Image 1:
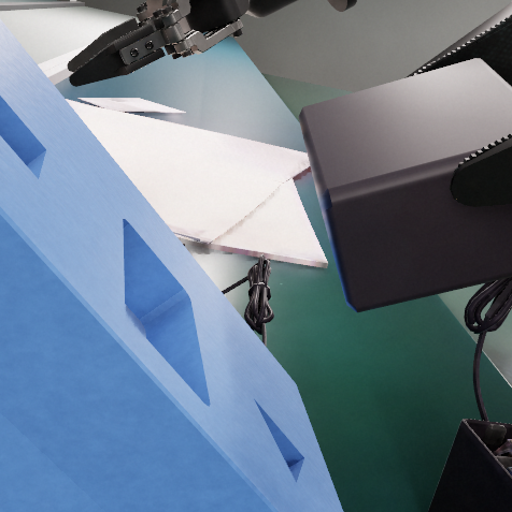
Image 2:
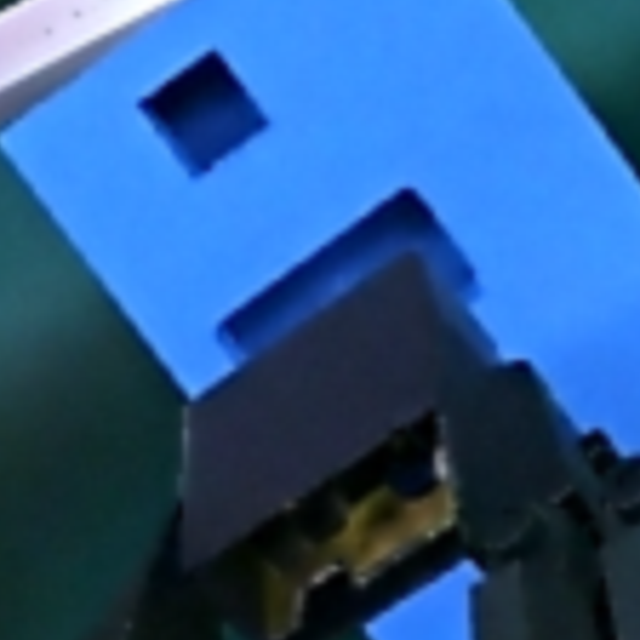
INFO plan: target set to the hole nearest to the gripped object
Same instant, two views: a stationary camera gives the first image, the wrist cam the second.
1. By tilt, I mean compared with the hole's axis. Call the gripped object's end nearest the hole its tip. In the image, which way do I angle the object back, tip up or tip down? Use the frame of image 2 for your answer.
Tip down

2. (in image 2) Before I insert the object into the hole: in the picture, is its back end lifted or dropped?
Dropped

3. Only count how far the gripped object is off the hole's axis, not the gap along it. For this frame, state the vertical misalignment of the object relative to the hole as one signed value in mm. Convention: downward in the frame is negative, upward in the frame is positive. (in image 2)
-1.9 mm

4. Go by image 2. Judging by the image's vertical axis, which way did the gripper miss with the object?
Down

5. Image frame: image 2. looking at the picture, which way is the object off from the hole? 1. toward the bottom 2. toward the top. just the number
1

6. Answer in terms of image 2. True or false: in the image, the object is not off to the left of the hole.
False

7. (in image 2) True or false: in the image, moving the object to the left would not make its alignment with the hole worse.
False

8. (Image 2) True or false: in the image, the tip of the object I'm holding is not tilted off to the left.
False

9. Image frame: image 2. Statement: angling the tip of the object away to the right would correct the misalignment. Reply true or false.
true
